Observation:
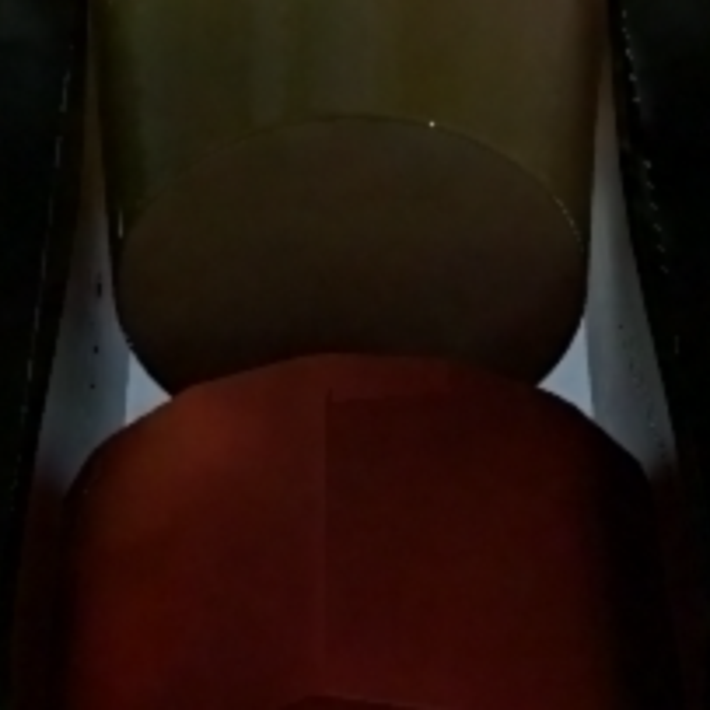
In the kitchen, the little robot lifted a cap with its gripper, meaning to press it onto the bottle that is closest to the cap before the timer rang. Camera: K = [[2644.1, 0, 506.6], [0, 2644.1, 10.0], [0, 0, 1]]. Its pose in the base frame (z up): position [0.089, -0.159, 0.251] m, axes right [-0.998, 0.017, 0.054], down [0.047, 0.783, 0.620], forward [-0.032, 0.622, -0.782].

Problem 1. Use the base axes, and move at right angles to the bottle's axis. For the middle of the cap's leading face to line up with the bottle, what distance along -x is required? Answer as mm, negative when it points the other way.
+0.2

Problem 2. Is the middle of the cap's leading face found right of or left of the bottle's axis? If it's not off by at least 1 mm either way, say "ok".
ok

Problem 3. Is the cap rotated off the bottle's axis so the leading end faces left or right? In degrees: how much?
0 deg

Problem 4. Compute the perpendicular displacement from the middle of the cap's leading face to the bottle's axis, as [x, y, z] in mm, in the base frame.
[-0.2, -7.5, 0.0]

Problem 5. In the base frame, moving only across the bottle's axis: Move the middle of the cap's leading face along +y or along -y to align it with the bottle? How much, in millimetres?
7.5 mm -y

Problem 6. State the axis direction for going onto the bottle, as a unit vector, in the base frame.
[0.00, 0.00, -1.00]

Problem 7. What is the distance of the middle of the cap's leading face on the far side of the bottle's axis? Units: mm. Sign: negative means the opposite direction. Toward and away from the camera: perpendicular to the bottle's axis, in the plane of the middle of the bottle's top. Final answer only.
+7.5

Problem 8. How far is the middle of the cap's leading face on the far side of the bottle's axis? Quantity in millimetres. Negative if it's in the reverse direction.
+7.5

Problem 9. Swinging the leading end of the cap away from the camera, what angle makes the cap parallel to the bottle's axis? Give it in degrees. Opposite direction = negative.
0
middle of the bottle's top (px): (352, 295)
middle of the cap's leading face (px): (359, 571)
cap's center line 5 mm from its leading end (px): (362, 680)
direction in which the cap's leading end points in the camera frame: [-0.06, -0.62, 0.78]
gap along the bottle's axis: 7.2 mm
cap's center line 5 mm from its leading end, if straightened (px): (361, 680)
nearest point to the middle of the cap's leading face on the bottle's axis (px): (353, 435)
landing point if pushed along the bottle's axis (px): (358, 430)
